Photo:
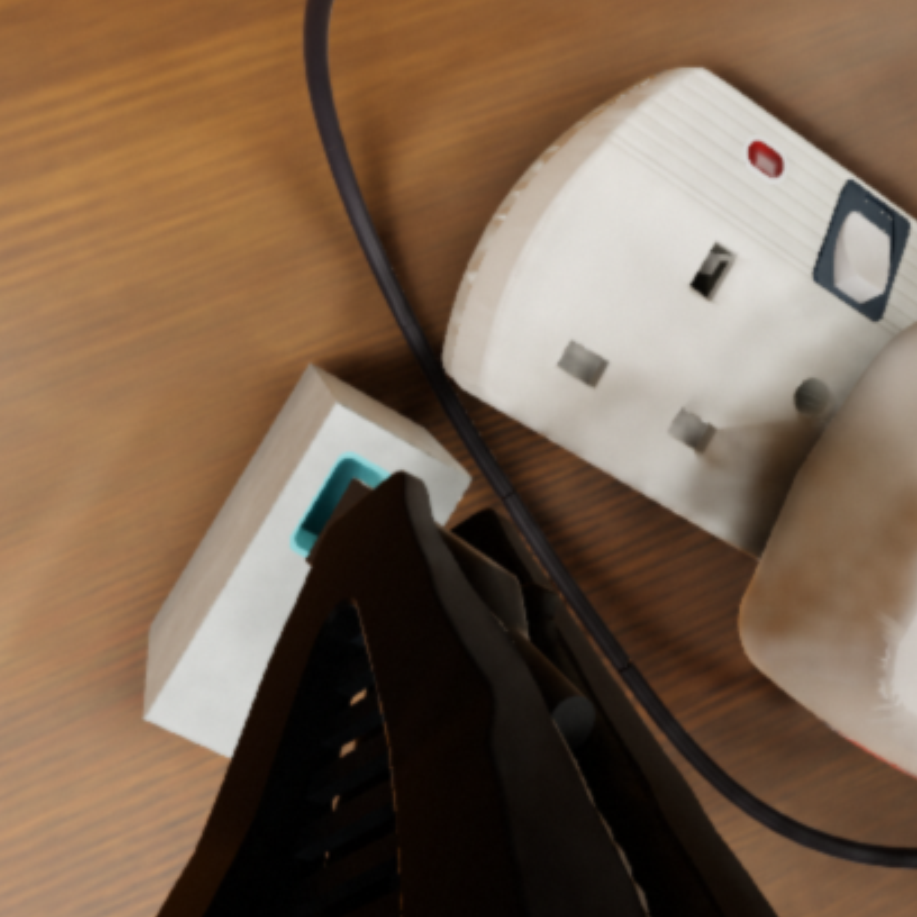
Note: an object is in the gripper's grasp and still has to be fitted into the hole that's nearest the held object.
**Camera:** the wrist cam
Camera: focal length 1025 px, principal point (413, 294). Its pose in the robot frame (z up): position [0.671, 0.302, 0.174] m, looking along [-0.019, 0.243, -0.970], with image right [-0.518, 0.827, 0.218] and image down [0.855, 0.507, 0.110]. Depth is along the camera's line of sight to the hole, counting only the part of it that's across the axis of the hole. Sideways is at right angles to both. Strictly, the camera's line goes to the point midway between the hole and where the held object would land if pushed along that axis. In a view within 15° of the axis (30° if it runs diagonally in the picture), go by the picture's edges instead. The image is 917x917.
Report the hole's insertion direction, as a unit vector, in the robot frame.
[0.00, 0.00, -1.00]

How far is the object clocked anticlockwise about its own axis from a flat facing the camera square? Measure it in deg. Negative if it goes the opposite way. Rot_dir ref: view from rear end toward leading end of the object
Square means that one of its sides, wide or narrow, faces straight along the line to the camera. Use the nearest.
11

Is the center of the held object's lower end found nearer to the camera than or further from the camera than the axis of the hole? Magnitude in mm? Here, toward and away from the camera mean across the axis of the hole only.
Nearer, 4.8 mm

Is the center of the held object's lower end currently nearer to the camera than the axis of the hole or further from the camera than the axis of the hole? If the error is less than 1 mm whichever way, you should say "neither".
Nearer

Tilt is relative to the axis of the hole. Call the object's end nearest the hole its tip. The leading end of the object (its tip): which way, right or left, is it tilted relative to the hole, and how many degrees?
Left, 11°

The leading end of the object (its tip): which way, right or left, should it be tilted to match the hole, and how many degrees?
Right, 11°

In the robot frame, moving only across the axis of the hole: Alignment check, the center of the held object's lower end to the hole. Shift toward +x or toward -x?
+x

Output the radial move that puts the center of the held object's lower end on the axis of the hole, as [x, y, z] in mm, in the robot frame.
[2.2, 4.3, 0.0]

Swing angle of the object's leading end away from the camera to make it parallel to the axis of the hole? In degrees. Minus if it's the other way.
6
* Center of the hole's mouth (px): (340, 511)
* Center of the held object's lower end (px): (342, 525)
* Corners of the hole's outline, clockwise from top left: (343, 453), (391, 480), (337, 568), (289, 542)
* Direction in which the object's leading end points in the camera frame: [-0.43, -0.11, 0.90]
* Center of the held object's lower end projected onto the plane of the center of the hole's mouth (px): (323, 484)
